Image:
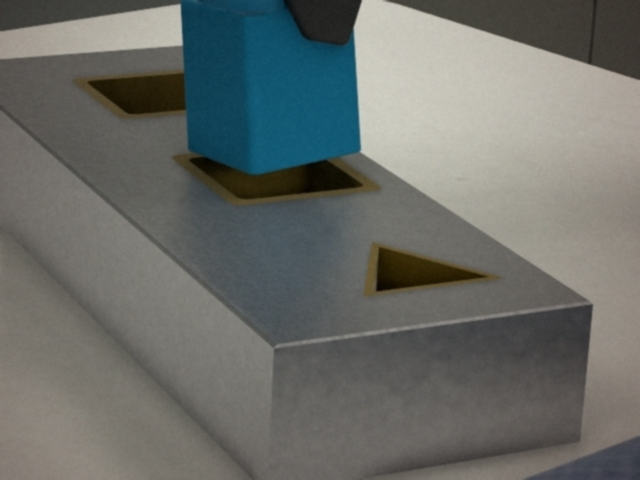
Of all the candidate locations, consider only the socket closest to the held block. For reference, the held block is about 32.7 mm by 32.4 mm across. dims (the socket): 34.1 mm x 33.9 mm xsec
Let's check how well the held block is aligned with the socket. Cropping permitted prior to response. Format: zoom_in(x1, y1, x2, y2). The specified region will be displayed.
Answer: zoom_in(100, 0, 420, 320)
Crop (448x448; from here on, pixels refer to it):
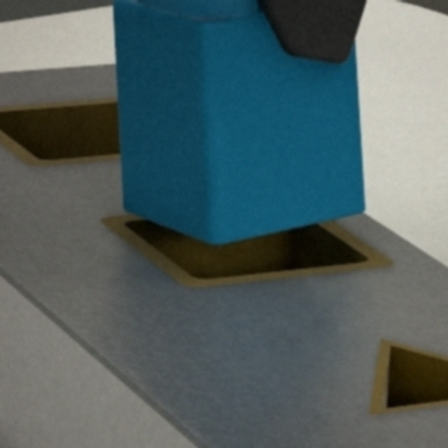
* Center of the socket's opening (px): x=245, y=241
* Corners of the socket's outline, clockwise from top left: x=120, y=221, x=289, y=205, x=372, y=261, x=196, y=280
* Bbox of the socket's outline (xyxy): [120, 205, 372, 280]
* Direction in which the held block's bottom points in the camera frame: [0.05, 0.95, 0.30]
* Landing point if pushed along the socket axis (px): x=242, y=241

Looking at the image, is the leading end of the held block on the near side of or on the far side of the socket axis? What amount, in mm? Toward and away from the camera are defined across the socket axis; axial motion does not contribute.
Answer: 0.0 mm

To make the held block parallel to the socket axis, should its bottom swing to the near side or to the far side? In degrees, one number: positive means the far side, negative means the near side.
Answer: 2

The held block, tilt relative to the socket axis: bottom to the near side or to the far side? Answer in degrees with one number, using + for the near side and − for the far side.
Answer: 2

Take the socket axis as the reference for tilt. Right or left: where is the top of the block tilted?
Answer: left

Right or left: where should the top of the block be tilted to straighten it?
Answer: right

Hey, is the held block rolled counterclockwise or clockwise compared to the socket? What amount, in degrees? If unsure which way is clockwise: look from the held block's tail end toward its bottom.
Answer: Counterclockwise, 7°

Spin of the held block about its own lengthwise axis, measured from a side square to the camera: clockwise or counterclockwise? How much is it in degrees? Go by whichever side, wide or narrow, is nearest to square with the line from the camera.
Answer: Counterclockwise, 31°
